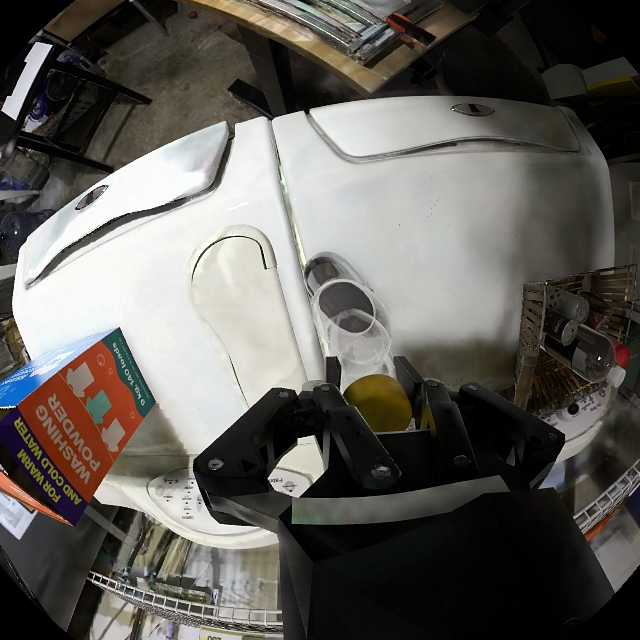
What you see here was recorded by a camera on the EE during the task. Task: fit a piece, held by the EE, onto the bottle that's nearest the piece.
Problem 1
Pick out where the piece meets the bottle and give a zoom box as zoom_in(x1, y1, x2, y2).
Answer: zoom_in(320, 360, 440, 480)
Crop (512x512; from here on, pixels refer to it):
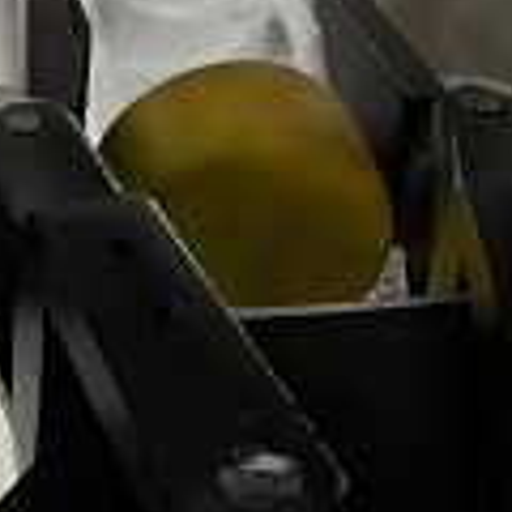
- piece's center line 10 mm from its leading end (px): (241, 228)
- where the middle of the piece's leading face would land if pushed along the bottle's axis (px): (217, 155)
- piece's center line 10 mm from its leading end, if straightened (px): (241, 230)
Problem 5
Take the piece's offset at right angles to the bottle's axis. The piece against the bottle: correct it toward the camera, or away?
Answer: toward the camera
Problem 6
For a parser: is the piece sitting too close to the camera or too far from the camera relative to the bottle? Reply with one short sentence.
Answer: It is too far from the camera.
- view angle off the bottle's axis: 35°
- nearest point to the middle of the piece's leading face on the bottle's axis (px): (228, 120)
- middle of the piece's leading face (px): (225, 179)
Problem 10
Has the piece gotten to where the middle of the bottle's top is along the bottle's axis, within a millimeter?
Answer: no
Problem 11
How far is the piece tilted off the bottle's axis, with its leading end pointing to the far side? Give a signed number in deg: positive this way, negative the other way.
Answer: 2
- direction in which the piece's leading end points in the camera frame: [-0.02, -0.32, 0.95]
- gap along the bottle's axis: 5 mm
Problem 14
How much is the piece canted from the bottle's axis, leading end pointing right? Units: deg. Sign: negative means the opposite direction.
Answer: -1
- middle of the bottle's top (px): (220, 96)
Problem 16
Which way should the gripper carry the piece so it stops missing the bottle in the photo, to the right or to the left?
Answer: It should carry it to the right.
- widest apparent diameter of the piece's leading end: 281 px
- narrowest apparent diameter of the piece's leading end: 219 px
